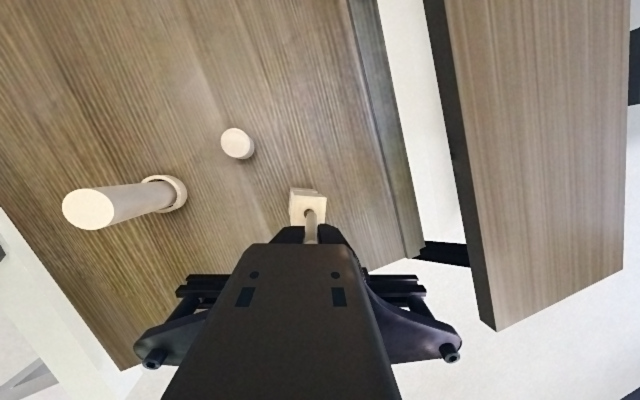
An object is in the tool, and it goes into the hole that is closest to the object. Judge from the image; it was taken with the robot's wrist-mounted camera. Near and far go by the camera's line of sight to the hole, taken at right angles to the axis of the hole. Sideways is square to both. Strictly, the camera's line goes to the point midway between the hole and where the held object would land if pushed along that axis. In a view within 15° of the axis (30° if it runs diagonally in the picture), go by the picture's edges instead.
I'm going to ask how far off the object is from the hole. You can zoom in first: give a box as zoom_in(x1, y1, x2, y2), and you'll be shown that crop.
zoom_in(260, 150, 360, 250)
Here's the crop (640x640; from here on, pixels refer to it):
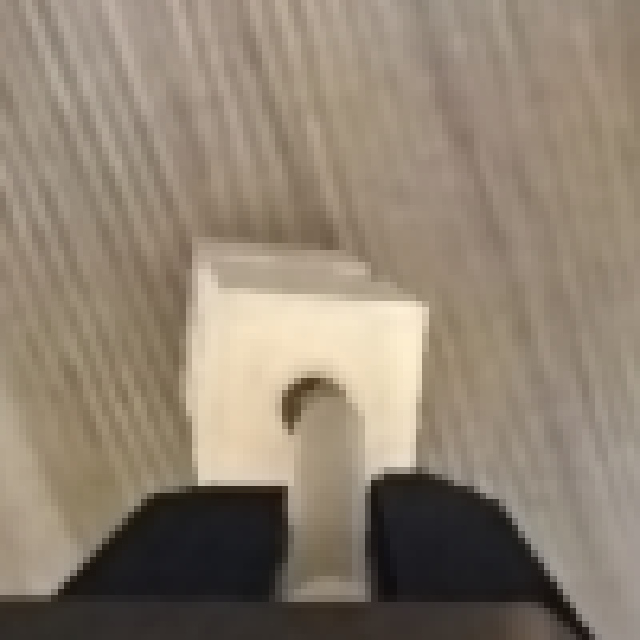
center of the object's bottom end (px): (330, 425)
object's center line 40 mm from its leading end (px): (327, 585)

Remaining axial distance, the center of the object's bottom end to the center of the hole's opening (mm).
Unclear at this size: probably 0 to 16 mm. A closer look would settle it.
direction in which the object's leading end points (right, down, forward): [-0.03, -0.29, 0.96]

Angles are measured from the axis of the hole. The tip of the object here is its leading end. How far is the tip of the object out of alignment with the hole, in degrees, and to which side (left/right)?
12 degrees, right

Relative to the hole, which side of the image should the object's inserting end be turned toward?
Left
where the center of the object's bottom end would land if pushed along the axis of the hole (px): (318, 405)
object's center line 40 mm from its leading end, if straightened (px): (394, 528)

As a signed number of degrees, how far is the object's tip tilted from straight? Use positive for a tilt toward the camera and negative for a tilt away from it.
+2°

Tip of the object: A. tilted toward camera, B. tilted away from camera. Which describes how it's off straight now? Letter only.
A
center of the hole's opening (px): (314, 409)
